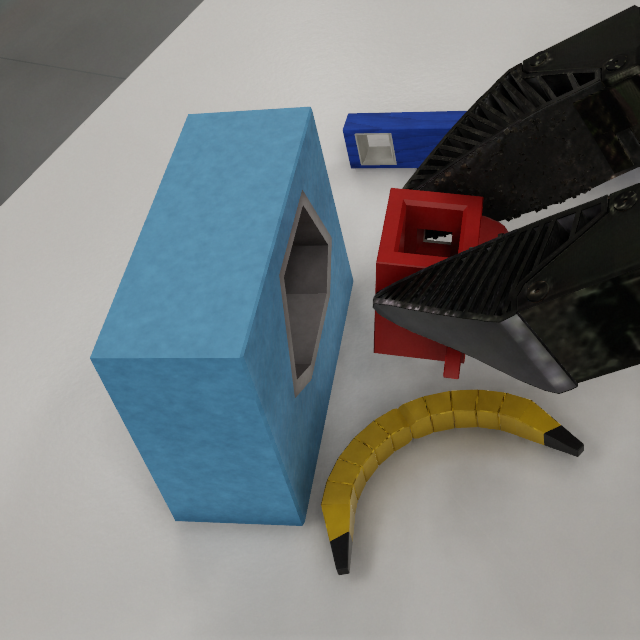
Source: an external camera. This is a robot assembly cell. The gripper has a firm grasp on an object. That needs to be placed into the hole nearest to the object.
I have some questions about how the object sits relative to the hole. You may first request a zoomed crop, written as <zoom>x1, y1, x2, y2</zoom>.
<zoom>130, 80, 480, 430</zoom>
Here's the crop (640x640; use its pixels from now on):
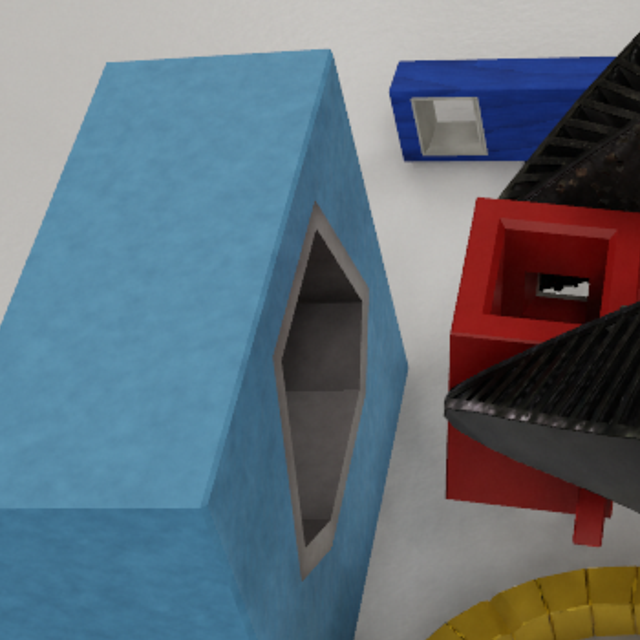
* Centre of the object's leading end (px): (460, 349)
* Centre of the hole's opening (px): (323, 376)
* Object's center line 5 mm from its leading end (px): (495, 353)
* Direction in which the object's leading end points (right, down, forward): [-0.99, -0.11, 0.13]
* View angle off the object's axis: 86°
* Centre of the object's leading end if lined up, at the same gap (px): (476, 373)
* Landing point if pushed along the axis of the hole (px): (301, 353)
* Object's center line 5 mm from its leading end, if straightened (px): (495, 348)
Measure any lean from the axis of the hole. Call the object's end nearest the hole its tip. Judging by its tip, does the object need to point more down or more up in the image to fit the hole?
down
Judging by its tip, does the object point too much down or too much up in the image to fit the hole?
up
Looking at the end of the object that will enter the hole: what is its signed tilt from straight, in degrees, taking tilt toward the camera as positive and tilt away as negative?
7°
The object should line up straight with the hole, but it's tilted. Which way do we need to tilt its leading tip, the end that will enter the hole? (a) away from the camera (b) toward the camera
a
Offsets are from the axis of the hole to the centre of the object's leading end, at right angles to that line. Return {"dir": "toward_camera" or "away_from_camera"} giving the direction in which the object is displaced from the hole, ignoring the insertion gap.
{"dir": "toward_camera"}
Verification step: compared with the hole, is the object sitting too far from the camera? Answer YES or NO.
NO
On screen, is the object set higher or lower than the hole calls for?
higher
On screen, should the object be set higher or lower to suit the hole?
lower
